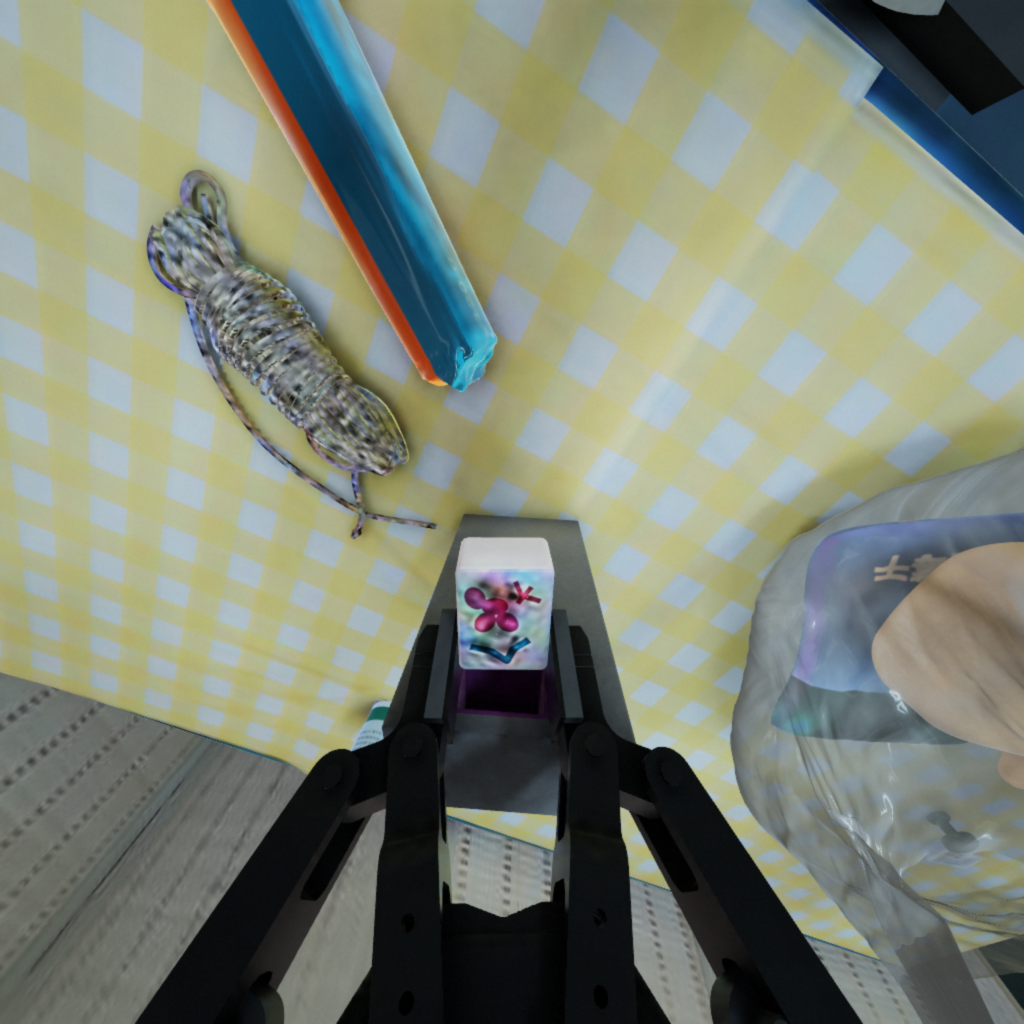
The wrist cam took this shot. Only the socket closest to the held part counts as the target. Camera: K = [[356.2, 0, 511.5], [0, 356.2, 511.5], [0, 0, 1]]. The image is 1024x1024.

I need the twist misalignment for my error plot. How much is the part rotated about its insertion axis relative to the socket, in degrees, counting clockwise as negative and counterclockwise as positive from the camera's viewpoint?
4°

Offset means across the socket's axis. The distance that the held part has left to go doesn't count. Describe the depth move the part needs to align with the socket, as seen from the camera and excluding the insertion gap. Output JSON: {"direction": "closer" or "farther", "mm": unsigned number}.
{"direction": "closer", "mm": 3.6}

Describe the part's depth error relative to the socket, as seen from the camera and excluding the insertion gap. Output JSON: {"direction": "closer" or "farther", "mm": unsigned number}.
{"direction": "farther", "mm": 3.6}
